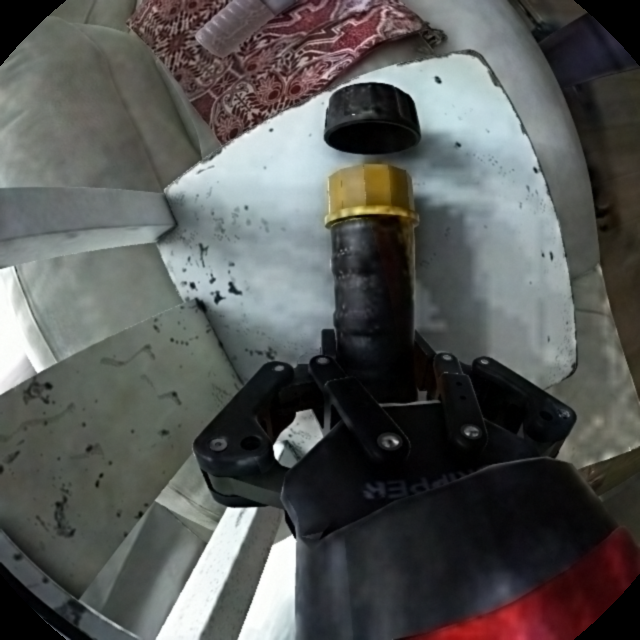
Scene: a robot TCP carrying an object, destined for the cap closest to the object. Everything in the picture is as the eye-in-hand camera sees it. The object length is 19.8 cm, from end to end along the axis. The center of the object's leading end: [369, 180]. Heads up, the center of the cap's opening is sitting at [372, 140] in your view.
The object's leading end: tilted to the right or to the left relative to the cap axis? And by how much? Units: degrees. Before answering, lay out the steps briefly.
Leading end at [369, 180]
50 mm back along its center line: [374, 270]
If it were straight, that would be at [370, 270]
The difference has a component of 4.0 px to the right
At about 1.85 px/mm, that's 4.0 / 1.85 = 2.2 mm
Its tail end leans asin(2.2 / 50) = 3° that way, so its leading end points to the left
Final answer: 3° left
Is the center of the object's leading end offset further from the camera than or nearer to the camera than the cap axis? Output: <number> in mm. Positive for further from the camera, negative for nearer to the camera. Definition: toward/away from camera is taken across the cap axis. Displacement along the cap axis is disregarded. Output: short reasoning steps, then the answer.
Leading end at [369, 180], cap at [372, 140]
Gap along the axis ≈ 22.1 mm
Pushed straight in, it lands at [367, 144]
Its miss has a component of 3.8 px further from the camera
Scale that way ≈ 0.64 px/mm
Offset = 3.8 / 0.64 = 5.9 mm
Final answer: +5.9
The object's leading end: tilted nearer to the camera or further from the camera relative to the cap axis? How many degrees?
7° further
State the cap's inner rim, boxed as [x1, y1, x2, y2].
[328, 122, 417, 153]
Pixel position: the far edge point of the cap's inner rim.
[372, 153]
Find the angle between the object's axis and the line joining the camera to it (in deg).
69
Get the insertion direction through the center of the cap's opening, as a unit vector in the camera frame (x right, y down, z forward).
[-0.02, -0.97, -0.25]
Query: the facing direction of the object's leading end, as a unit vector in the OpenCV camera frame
[-0.04, -0.99, -0.12]
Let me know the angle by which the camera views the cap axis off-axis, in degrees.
68
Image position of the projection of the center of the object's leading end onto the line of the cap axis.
[374, 177]
